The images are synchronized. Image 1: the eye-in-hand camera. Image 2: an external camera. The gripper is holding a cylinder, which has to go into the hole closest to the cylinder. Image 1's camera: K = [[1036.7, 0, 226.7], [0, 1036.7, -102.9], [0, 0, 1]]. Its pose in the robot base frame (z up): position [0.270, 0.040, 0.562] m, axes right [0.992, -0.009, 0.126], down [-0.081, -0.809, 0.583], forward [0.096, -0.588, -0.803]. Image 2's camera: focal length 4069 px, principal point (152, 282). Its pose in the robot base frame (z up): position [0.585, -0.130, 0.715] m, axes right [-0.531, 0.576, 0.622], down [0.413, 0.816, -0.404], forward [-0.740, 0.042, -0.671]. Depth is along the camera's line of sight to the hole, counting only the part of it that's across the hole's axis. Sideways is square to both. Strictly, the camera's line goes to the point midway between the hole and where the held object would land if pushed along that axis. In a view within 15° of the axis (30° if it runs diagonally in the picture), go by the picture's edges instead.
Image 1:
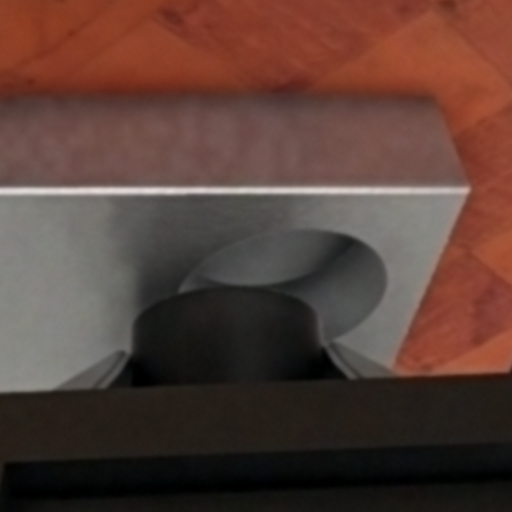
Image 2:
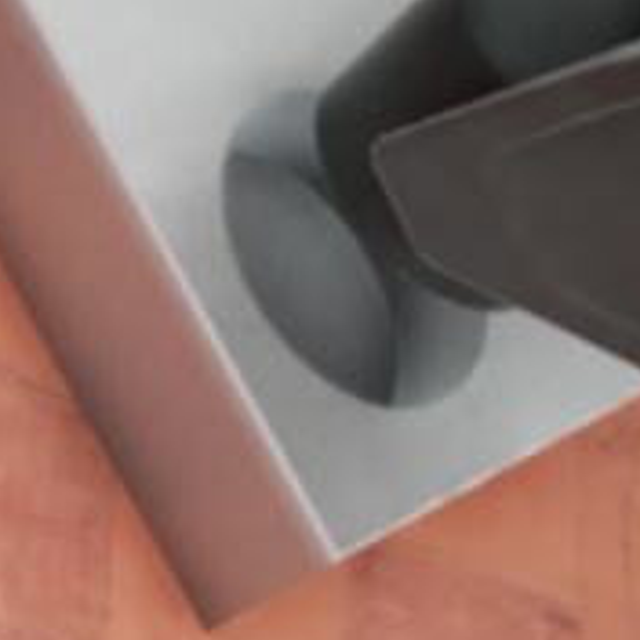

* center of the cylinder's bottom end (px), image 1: (225, 327)
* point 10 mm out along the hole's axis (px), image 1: (293, 356)
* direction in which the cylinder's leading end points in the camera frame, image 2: [-0.57, 0.56, 0.60]
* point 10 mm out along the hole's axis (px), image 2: (427, 203)
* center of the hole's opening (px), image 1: (282, 296)
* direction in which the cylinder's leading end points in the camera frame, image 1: [-0.04, -0.70, 0.71]
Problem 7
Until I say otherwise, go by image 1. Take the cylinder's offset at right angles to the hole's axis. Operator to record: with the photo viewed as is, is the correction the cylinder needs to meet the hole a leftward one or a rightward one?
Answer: Rightward
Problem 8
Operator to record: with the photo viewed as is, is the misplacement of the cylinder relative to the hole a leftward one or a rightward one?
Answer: Leftward
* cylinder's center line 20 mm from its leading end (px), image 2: (565, 67)
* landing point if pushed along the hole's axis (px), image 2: (405, 207)
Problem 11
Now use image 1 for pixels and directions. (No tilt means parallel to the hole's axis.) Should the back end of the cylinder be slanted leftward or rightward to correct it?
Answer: It should be slanted rightward.
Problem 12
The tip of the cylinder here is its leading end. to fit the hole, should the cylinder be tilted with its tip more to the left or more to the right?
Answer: left
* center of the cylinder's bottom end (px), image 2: (432, 190)
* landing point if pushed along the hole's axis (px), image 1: (222, 303)
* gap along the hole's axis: 4.0 mm
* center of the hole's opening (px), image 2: (357, 247)
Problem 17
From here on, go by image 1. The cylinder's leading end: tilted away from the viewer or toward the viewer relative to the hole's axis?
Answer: toward
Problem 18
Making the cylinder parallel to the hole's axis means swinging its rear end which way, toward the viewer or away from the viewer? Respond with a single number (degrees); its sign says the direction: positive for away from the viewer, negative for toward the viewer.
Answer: -8
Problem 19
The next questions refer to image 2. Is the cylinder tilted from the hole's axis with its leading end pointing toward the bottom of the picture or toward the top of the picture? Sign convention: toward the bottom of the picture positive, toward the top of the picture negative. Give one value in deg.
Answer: 9
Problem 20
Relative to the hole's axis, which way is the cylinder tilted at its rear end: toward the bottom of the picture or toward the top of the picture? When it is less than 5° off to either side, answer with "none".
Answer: up
